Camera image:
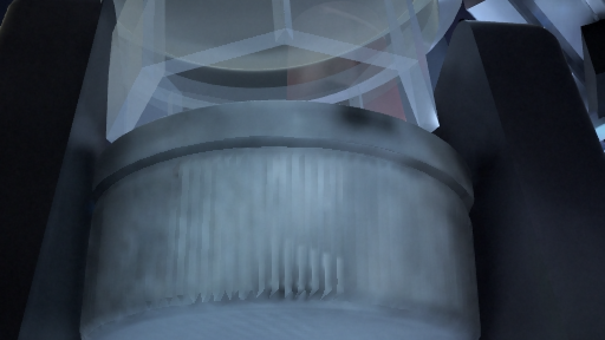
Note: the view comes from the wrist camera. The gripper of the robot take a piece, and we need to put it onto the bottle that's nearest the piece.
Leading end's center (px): [281, 199]
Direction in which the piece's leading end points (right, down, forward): [-0.01, -0.89, 0.46]
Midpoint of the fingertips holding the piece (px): [280, 100]
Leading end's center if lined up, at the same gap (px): [278, 162]

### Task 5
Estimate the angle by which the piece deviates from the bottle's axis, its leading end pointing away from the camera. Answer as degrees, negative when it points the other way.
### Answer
1

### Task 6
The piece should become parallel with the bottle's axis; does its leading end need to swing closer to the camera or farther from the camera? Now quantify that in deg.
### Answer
1° closer
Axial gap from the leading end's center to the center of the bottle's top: 2 mm
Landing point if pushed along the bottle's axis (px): [279, 171]
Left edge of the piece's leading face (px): [94, 200]
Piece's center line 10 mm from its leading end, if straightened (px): [291, 328]

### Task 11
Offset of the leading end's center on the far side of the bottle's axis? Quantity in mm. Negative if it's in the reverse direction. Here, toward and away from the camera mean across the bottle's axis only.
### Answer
6

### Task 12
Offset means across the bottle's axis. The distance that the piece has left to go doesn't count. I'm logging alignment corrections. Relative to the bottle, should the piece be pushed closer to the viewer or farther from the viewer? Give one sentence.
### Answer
It should be pushed closer to the viewer.
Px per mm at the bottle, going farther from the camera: 7.0

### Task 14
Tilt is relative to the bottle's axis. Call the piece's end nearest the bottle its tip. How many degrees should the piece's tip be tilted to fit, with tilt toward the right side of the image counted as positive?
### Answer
-4°

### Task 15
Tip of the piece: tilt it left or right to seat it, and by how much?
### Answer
Left by 4°
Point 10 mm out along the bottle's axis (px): [286, 267]
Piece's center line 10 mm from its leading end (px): [280, 328]
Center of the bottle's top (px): [276, 132]
